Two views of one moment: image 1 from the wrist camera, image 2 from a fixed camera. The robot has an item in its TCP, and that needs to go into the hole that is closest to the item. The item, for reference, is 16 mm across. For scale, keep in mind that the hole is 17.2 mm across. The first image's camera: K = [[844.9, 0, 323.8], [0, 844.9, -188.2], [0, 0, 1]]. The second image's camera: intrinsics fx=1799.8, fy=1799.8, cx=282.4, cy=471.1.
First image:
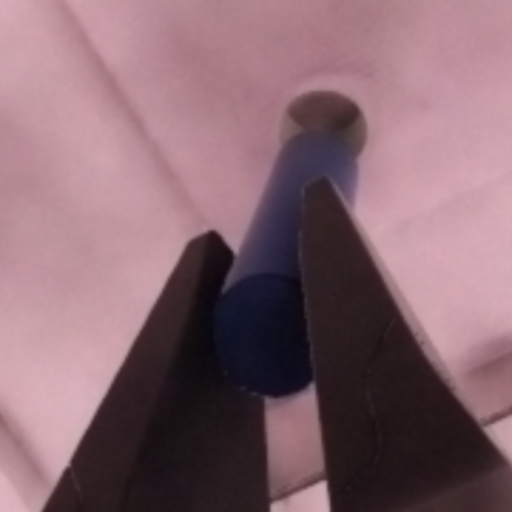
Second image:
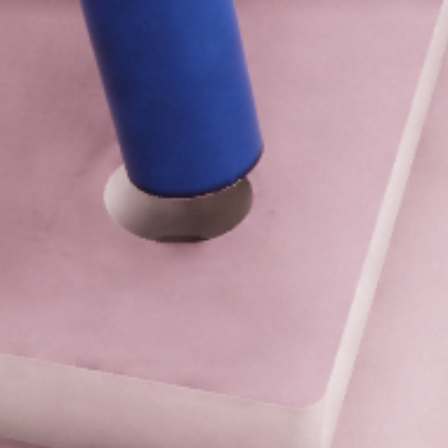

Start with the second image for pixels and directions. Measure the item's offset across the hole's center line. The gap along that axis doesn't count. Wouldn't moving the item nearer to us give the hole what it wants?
No
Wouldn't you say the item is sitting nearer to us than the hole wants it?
Yes
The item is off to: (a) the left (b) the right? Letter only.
b
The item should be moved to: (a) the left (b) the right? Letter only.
a
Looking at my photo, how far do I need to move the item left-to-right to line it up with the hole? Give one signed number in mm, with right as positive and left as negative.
-2 mm
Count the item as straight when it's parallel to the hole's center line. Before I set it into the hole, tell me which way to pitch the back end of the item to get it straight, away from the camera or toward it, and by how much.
Toward the camera by 4°
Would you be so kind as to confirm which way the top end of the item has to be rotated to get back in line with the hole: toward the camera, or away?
Toward
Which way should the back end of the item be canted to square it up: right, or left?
It should be canted right.
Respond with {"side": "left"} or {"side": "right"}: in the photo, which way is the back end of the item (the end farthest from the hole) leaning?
{"side": "left"}
